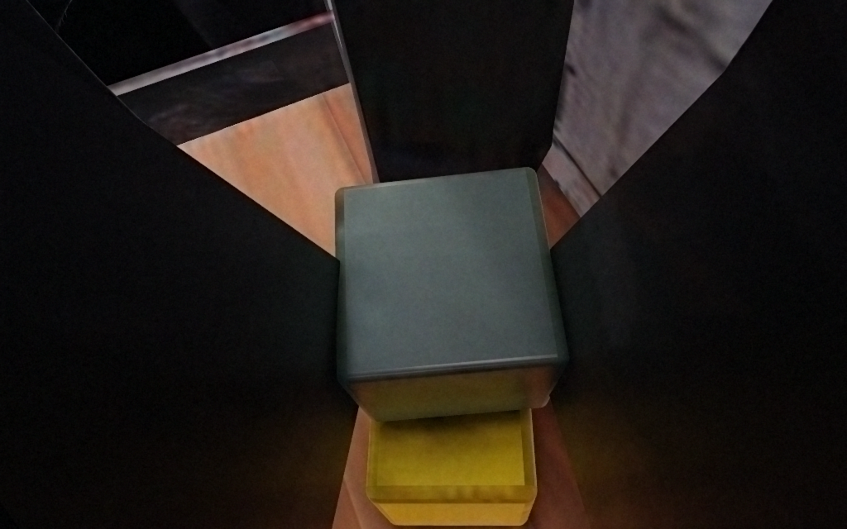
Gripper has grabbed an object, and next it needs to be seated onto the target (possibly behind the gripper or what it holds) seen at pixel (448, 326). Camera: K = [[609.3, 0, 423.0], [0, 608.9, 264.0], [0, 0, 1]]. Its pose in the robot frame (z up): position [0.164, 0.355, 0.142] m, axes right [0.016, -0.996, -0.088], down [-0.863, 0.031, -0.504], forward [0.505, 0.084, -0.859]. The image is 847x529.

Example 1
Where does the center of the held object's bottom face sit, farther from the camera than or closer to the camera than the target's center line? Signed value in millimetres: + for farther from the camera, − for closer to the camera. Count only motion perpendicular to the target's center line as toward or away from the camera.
-2.3

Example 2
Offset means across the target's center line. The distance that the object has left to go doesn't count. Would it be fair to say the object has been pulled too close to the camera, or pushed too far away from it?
pulled

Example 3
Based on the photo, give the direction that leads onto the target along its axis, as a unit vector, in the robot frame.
[0.00, 0.00, -1.00]

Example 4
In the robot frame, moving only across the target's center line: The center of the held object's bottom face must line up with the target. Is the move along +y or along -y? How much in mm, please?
+y, 0.4 mm

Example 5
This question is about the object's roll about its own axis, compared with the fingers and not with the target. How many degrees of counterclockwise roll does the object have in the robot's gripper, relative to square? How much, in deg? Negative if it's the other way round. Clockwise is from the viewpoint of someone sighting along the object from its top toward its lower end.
2

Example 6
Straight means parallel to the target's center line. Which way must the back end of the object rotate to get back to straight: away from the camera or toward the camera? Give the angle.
Away from the camera, 6°

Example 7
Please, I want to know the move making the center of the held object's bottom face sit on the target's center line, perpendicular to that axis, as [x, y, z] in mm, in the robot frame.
[2.2, 0.4, 0.0]
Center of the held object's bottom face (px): (450, 333)
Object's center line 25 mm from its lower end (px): (442, 277)
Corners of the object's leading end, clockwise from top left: (365, 266), (522, 250), (547, 408), (370, 424)
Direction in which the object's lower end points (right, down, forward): [0.09, 0.42, 0.91]
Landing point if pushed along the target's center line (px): (451, 337)
